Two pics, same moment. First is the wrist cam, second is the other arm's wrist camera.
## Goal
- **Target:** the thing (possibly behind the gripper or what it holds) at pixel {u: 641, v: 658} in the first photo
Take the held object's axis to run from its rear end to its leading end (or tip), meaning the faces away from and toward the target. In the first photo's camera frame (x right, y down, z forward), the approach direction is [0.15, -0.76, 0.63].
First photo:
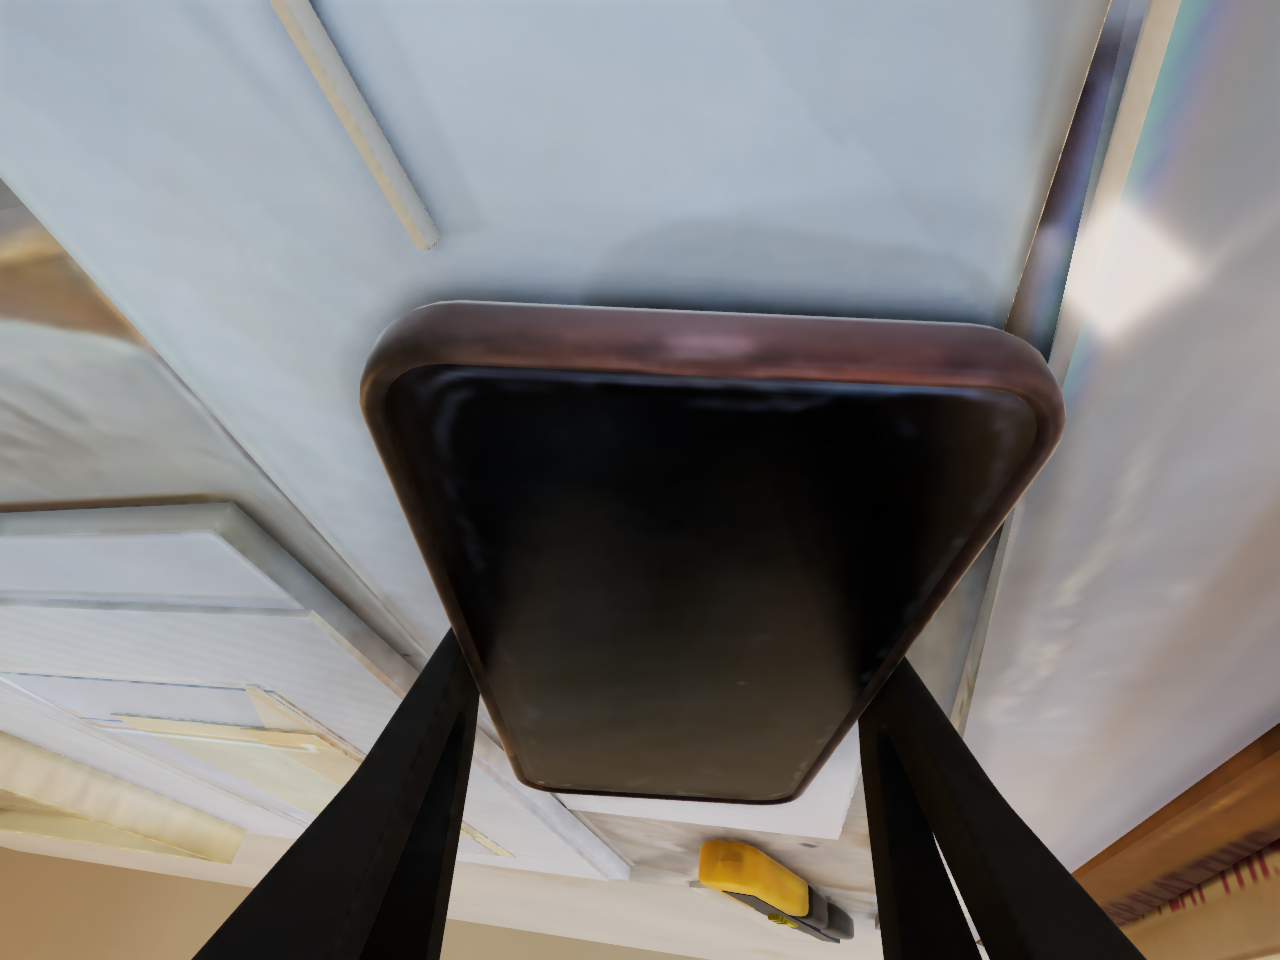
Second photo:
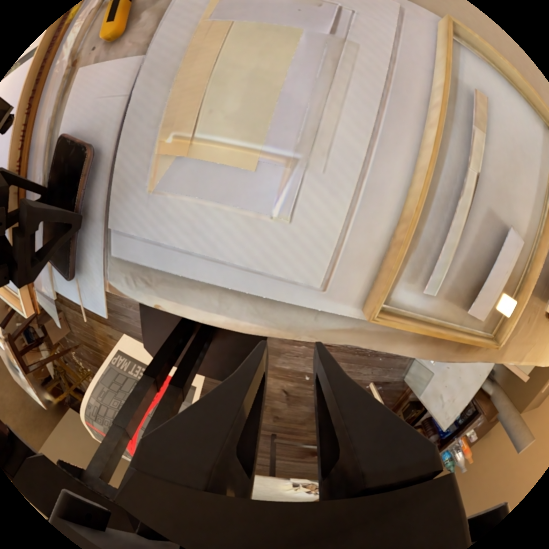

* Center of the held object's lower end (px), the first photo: [673, 640]
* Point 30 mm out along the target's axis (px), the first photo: [618, 805]
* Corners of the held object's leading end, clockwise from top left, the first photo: [360, 288], [1074, 320], [790, 772], [526, 756]
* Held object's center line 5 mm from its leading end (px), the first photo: [672, 665]
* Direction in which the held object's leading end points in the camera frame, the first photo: [0.05, -0.76, 0.64]
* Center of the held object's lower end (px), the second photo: [64, 208]
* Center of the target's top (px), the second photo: [74, 191]
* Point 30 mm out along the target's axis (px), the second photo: [52, 195]
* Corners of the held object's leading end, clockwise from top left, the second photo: [65, 132], [98, 146], [75, 281], [47, 252]
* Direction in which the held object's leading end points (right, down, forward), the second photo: [0.15, -0.33, 0.93]
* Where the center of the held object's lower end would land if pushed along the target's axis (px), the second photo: [67, 207]
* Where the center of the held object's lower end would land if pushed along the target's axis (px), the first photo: [675, 617]
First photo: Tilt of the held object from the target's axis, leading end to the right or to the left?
Left
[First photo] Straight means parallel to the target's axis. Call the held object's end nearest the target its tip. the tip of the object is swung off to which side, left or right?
left
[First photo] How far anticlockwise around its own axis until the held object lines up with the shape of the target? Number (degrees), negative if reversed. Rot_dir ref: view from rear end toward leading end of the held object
11
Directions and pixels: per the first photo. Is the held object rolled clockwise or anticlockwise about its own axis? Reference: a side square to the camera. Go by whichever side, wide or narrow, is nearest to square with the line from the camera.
Clockwise
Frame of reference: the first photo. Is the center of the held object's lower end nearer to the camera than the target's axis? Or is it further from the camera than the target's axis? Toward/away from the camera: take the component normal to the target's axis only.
Nearer
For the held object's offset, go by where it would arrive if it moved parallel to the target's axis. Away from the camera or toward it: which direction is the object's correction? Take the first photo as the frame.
Away from the camera.
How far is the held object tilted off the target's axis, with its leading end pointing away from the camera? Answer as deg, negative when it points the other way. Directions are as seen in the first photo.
1
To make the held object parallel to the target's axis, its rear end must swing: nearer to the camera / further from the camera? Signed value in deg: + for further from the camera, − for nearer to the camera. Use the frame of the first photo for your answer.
1
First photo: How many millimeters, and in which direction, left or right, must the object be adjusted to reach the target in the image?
5.8 mm, left
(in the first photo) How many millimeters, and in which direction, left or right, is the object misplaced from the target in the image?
5.8 mm, right
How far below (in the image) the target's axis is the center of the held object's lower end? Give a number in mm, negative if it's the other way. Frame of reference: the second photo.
16.0
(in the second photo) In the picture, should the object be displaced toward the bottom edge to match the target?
No
